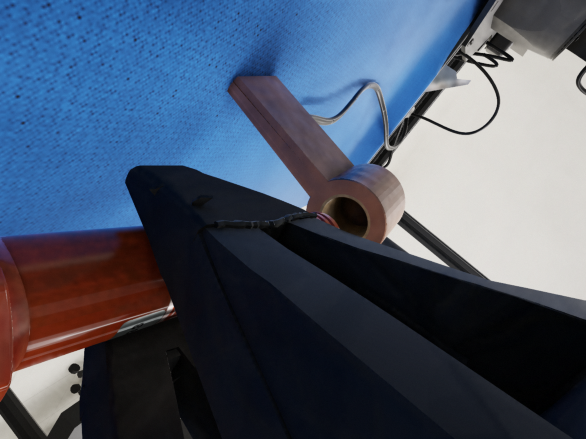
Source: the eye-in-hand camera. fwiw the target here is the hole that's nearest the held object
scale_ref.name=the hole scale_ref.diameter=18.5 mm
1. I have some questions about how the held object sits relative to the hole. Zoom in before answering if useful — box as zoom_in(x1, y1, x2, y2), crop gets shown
zoom_in(260, 130, 420, 290)
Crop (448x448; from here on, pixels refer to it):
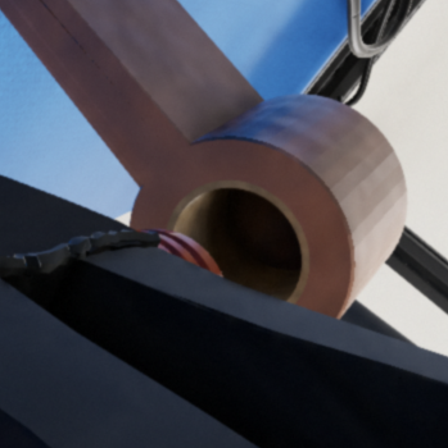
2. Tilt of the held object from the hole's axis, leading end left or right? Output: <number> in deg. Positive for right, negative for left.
5
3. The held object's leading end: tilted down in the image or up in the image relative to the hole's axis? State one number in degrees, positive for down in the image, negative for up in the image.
14
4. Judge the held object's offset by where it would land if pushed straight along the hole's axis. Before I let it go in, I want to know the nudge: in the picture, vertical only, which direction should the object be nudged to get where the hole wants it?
Down
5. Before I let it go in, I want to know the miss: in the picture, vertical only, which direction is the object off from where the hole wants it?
Up
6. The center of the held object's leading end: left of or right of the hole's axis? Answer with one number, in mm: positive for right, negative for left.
3.8
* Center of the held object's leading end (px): [162, 306]
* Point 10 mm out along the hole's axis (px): [207, 278]
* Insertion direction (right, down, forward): [0.46, -0.30, 0.84]
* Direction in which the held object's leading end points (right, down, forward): [0.52, -0.05, 0.85]
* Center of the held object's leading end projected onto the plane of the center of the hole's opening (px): [263, 221]
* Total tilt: 15 degrees
